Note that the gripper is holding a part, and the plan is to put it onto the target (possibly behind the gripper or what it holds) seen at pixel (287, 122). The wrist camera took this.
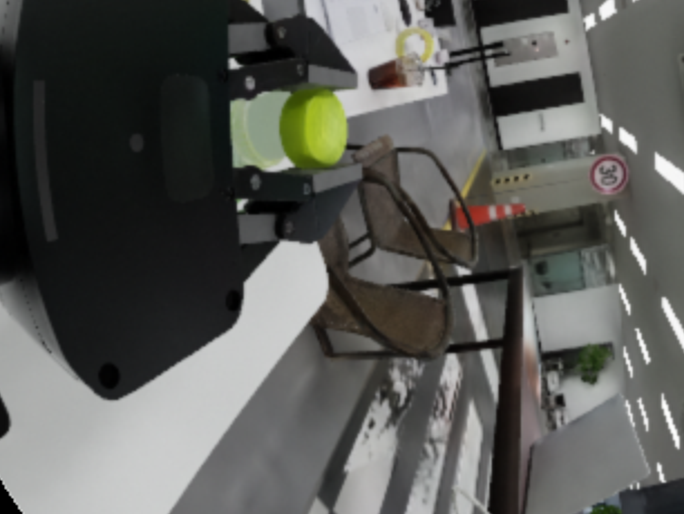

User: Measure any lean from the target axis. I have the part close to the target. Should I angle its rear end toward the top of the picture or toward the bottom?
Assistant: Top
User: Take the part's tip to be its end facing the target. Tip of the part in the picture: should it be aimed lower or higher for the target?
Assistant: lower
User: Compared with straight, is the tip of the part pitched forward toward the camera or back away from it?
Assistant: The tip is pitched back away from the camera.
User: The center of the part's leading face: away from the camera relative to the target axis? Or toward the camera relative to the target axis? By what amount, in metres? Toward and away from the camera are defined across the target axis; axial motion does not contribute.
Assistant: 0.0046 m away
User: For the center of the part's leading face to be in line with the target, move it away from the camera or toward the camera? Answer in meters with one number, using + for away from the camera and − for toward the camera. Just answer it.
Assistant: -0.0046
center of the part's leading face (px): (304, 129)
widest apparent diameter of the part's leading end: 80 px
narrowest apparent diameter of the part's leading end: 48 px
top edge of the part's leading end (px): (299, 89)
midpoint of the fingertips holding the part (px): (331, 127)
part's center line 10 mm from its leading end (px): (325, 127)
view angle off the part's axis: 52°
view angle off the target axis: 57°
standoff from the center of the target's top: 0.0043 m
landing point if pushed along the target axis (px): (295, 131)
